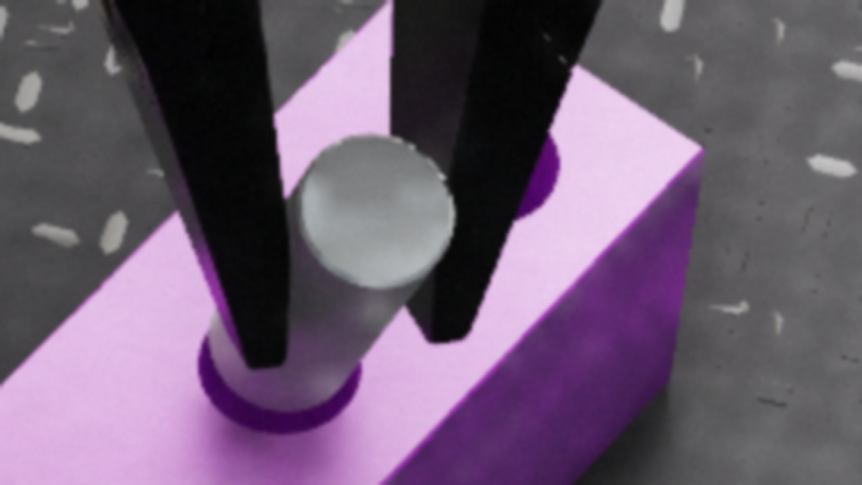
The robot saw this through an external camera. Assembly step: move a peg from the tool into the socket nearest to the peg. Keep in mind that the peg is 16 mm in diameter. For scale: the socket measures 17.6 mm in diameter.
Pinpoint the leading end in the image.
x=282, y=340
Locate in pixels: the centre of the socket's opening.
x=279, y=365
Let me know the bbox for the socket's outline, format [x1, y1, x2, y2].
[197, 297, 361, 434]
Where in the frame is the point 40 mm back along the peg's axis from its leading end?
x=358, y=234
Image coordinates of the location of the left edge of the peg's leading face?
x=208, y=331
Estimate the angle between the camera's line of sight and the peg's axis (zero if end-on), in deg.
19°
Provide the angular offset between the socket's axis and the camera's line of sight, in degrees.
34°
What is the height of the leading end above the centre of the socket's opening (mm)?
4.6 mm
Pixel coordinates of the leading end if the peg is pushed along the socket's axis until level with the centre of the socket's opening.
x=280, y=364
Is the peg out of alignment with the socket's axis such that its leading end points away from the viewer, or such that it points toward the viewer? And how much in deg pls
away, 18°
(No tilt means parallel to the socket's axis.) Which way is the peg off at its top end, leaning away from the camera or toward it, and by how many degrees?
Toward the camera, 18°
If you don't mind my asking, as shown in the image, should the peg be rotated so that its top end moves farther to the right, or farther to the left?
Its top end should move 10° farther to the left.
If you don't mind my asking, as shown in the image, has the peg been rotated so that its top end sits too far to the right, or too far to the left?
Its top end sits 10° too far to the right.
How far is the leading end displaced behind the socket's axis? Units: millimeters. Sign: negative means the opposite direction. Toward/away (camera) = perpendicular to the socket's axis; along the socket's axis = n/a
0.2
